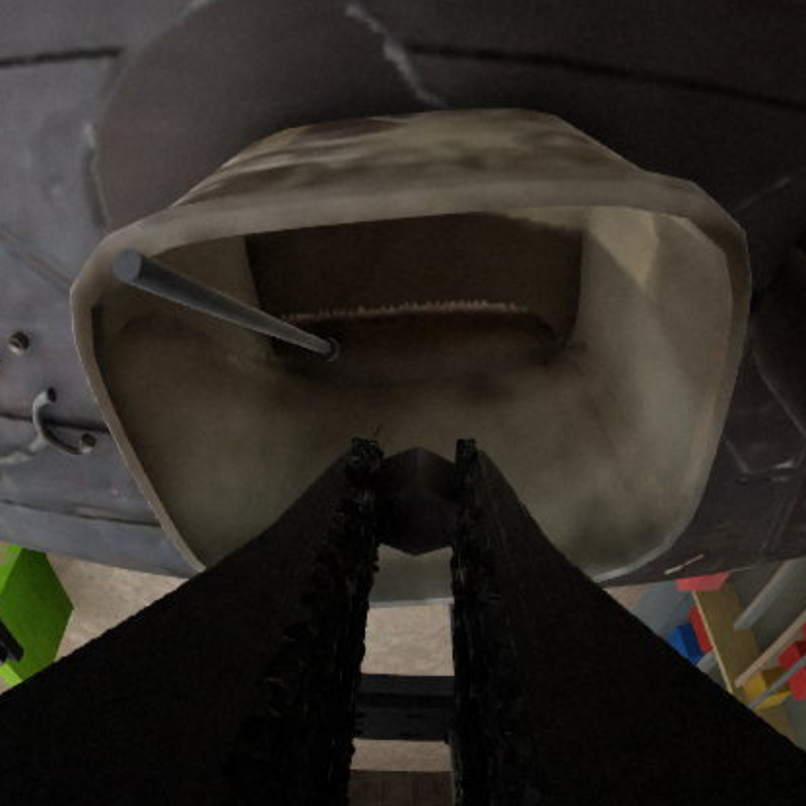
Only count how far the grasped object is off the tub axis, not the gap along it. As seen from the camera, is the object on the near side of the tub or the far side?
near
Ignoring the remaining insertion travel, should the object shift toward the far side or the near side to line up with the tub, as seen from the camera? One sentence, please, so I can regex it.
It should shift toward the far side.
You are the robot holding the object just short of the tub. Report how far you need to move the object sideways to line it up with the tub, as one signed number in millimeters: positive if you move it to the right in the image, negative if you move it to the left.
+0.9 mm
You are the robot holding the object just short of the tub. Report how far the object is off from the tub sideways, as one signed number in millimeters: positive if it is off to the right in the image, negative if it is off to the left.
-0.9 mm
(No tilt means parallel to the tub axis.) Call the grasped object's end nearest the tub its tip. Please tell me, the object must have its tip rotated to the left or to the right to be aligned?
To the left.
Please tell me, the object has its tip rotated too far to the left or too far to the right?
Too far to the right.
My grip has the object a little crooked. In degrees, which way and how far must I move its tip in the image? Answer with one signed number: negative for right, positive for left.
4°
